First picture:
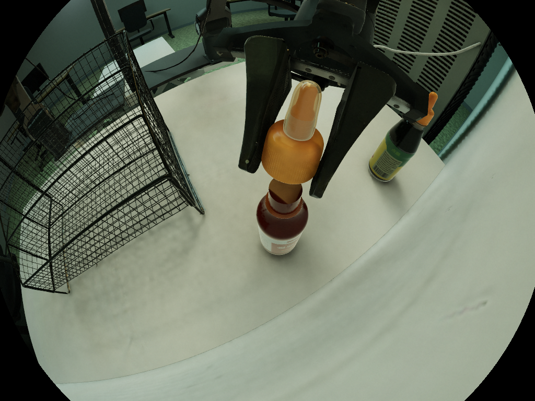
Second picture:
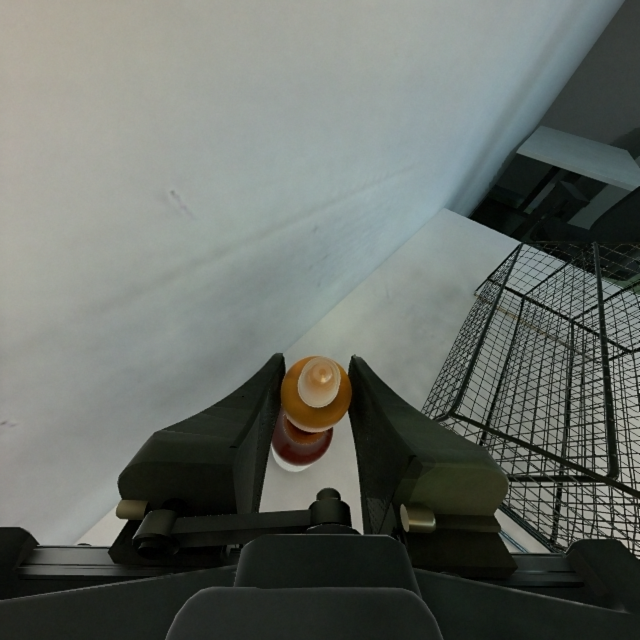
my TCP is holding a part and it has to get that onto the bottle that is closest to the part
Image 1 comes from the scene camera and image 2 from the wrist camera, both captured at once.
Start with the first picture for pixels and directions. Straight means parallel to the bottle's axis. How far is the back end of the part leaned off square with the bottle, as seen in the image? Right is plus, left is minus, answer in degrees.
6°

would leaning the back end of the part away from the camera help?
no

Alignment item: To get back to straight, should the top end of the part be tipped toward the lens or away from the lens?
The top end should be tipped 7° toward the lens.

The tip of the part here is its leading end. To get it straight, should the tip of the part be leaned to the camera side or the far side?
Lean it 7° to the far side.
